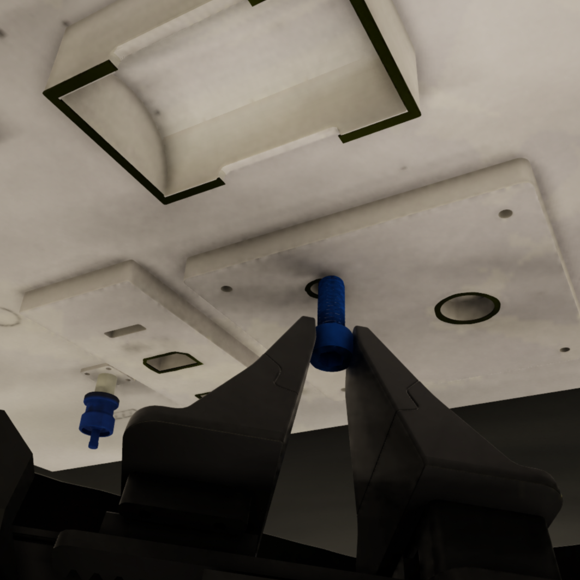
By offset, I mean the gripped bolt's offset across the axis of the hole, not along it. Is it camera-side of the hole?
Yes.

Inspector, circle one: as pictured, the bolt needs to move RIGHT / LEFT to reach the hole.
Left

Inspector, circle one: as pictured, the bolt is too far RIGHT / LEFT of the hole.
Right

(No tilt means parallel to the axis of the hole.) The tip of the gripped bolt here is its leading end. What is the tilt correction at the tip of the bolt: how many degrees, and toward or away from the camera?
10.8° toward the camera
